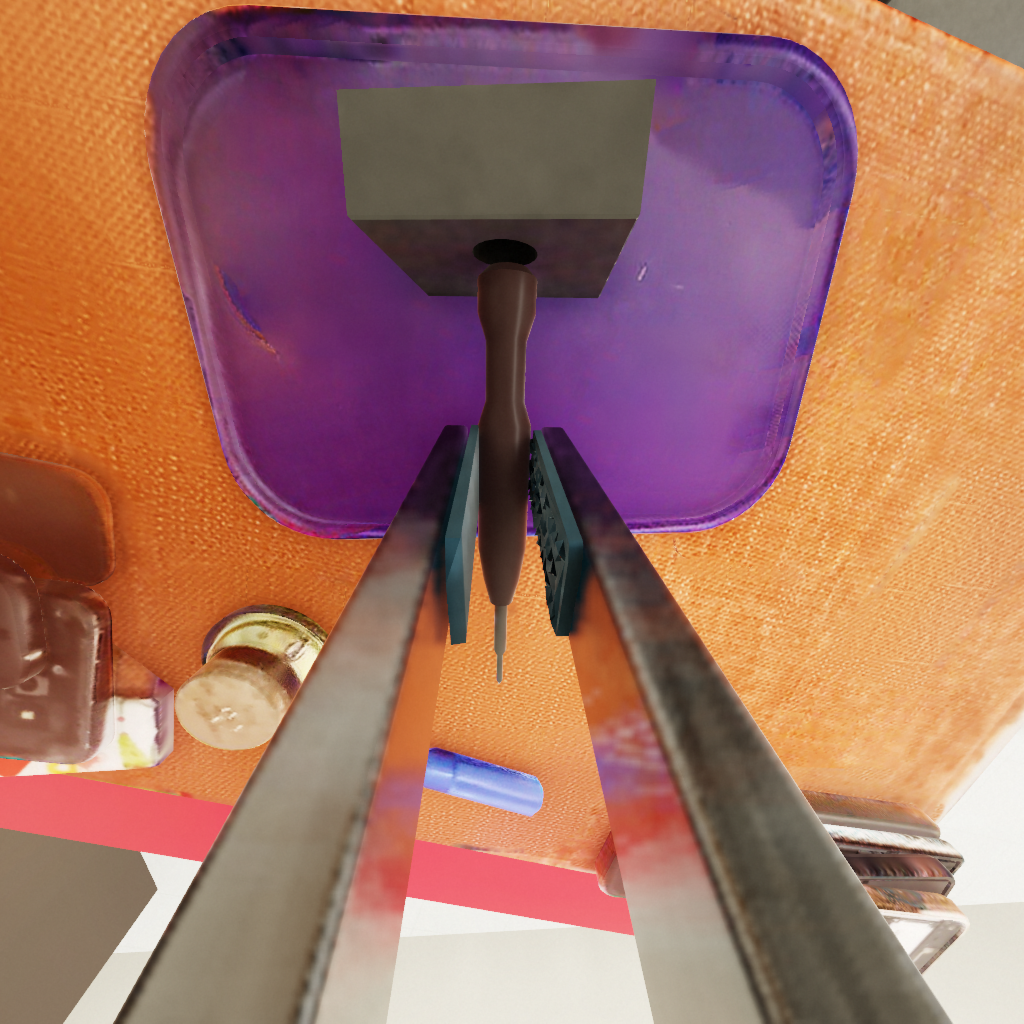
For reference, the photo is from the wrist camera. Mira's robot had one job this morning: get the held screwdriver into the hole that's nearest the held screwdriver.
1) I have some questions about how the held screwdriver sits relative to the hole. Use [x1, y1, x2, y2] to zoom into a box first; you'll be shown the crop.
[360, 190, 650, 480]
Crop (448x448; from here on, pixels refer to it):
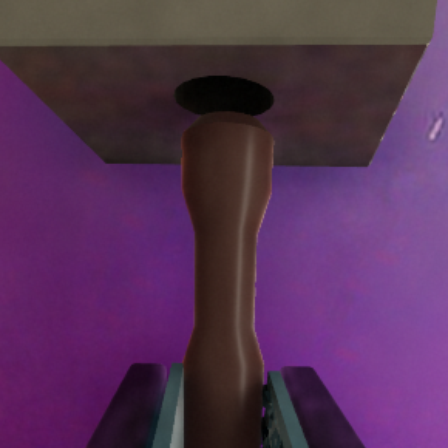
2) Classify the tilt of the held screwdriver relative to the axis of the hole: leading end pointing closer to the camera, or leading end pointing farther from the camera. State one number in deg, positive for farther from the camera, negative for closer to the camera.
0
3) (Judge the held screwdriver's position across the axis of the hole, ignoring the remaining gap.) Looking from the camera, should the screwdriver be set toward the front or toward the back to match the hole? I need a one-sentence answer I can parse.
It should be set toward the front.
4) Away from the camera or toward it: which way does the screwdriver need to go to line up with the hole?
toward
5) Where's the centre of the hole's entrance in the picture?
[224, 99]
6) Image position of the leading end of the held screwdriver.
[228, 124]
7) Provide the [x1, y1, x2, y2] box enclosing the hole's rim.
[173, 75, 274, 118]
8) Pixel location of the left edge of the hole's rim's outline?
[173, 96]
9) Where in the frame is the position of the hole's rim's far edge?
[223, 118]
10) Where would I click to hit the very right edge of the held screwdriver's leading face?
[271, 126]
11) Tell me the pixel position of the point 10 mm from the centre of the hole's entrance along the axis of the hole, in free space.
[222, 176]
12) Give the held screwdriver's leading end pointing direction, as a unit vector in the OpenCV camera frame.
[0.03, -0.96, -0.29]
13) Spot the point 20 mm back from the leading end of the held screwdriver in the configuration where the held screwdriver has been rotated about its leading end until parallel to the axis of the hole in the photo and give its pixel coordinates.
[224, 268]
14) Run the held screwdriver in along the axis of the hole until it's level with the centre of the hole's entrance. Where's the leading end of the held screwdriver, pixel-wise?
[228, 104]
